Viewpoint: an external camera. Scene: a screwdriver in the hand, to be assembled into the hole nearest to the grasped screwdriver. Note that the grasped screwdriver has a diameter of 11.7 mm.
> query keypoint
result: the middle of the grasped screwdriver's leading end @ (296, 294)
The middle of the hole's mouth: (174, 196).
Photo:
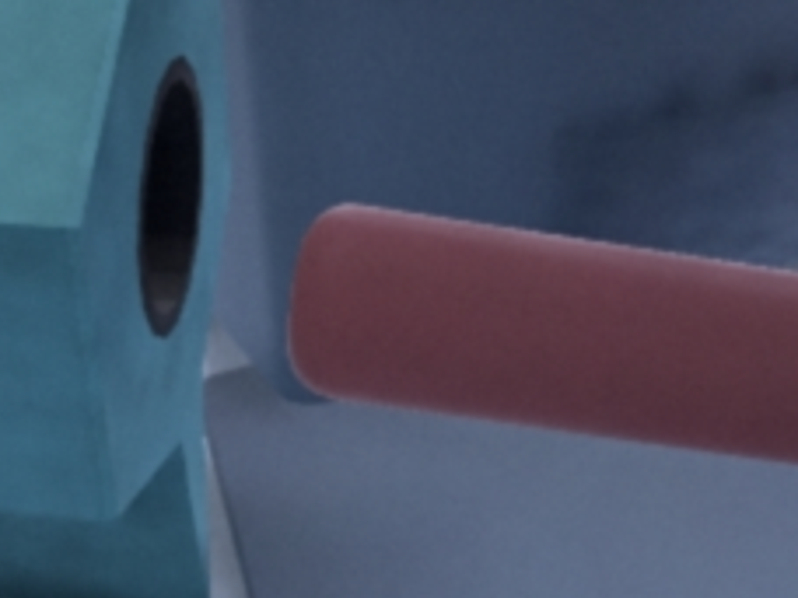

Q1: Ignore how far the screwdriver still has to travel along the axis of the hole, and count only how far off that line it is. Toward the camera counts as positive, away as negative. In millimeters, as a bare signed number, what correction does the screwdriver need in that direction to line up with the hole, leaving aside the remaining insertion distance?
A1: -5.2
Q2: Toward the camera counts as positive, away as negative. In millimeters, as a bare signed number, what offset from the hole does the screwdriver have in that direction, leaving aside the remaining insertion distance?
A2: 5.2
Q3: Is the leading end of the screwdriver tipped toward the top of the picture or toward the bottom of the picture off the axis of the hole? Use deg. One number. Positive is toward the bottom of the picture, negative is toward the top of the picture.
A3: -4
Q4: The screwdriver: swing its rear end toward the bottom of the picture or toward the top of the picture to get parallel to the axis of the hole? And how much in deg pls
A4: 4 degrees up
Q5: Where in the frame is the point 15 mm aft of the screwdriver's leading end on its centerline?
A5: (548, 333)
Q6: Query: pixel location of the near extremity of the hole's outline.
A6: (145, 189)
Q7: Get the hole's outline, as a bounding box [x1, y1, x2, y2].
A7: [144, 78, 199, 315]
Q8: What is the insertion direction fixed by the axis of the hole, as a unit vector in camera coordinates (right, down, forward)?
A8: [-0.98, -0.05, 0.21]
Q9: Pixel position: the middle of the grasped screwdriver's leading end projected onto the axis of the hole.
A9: (312, 205)
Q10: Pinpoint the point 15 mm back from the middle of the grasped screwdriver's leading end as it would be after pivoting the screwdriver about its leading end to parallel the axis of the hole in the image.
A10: (549, 315)
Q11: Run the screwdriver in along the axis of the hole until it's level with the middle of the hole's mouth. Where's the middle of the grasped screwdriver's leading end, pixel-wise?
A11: (149, 281)
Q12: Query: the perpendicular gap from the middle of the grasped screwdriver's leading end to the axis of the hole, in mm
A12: 7.6
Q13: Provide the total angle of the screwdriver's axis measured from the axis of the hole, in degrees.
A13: 4
